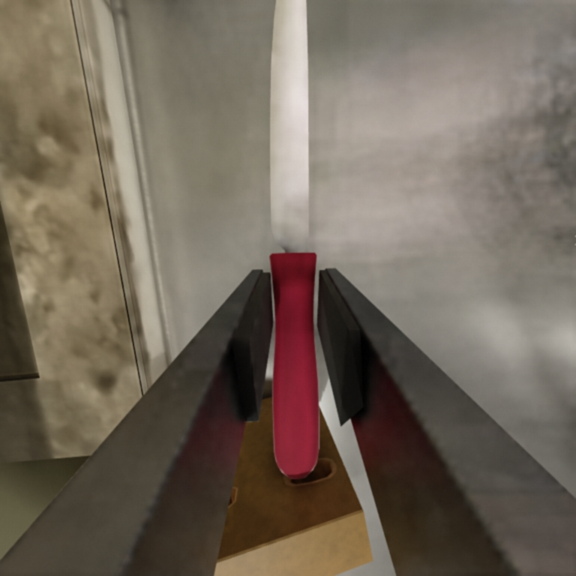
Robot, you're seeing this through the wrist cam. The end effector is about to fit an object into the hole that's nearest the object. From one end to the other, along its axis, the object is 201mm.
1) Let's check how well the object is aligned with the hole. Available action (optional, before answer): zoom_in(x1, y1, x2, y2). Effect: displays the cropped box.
zoom_in(150, 320, 400, 570)
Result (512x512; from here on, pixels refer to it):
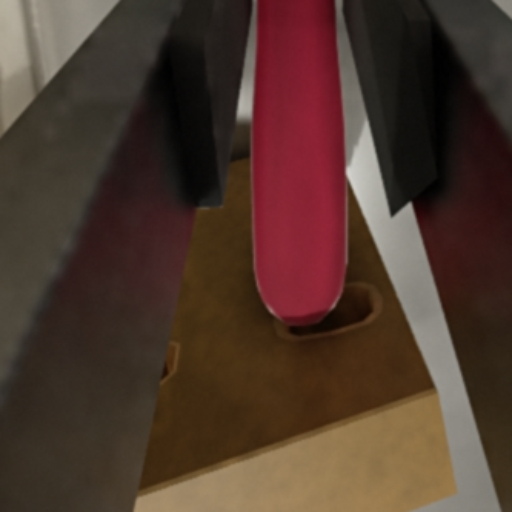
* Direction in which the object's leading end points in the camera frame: [0.02, 0.99, 0.15]
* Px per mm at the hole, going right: 4.3
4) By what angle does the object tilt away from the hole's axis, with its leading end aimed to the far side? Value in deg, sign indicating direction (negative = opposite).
6.2
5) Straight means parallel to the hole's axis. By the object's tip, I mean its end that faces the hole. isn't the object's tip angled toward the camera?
no
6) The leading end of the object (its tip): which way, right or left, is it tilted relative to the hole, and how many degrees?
Left, 9.7°
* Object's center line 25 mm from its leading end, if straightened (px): (279, 212)
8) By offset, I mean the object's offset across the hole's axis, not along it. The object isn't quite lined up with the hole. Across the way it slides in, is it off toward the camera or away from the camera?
toward
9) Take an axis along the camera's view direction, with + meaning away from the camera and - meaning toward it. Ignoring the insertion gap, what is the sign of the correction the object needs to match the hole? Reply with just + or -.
+
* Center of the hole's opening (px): (327, 309)
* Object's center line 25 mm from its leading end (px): (300, 217)
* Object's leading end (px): (301, 315)
